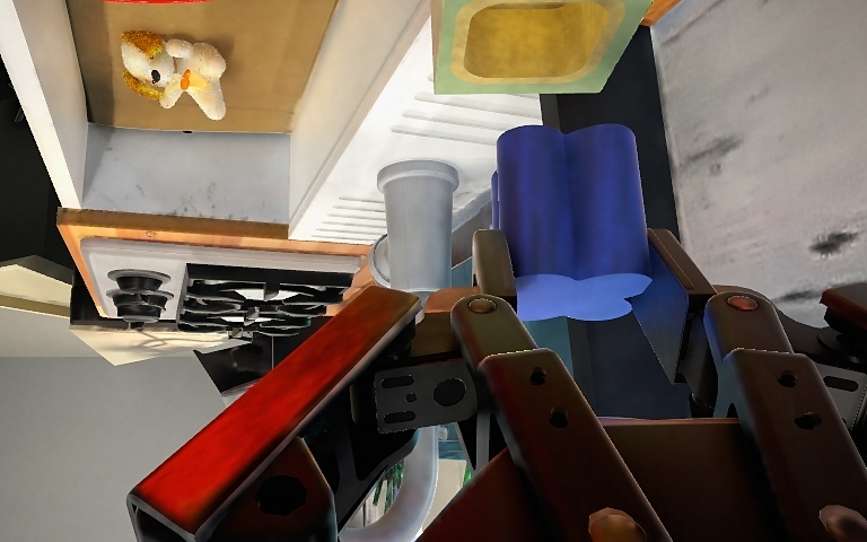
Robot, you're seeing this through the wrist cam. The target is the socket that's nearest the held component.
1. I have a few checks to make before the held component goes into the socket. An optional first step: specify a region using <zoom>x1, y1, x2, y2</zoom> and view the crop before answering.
<zoom>290, 0, 810, 520</zoom>
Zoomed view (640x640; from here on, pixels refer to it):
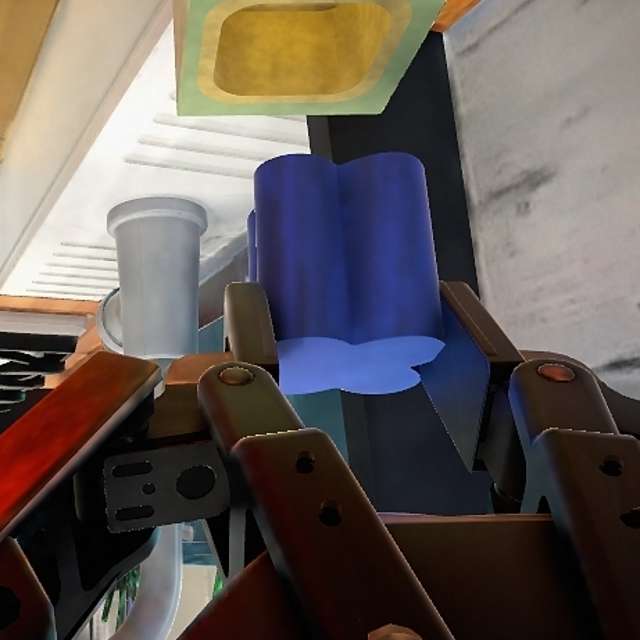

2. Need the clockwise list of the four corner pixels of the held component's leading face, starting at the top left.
(256, 152), (434, 150), (392, 236), (244, 237)

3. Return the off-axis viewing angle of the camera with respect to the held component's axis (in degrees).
60 degrees

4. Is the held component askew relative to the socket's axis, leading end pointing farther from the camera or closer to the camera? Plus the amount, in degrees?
farther, 8 degrees

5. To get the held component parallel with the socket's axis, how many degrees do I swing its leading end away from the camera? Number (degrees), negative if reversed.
-8

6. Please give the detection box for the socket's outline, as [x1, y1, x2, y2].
[209, 2, 402, 96]

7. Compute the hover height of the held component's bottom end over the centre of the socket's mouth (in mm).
35.0 mm

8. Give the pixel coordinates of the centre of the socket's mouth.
(297, 53)

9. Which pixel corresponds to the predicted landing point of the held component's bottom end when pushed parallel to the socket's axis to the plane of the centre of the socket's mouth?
(318, 55)

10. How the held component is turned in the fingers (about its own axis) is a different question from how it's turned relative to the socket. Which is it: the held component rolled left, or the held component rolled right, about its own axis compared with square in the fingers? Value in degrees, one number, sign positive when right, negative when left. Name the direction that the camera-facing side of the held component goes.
1

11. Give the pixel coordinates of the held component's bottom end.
(330, 198)

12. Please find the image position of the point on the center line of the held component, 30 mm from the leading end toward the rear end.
(340, 325)

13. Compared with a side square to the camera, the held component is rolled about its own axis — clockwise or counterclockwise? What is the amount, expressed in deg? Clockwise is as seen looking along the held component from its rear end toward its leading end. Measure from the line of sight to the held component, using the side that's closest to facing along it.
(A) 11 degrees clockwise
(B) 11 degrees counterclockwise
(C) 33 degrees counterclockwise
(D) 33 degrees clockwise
A

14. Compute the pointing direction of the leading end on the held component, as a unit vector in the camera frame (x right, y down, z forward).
[0.00, -0.93, 0.37]

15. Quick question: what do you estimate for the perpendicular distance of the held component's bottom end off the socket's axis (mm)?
5.0 mm
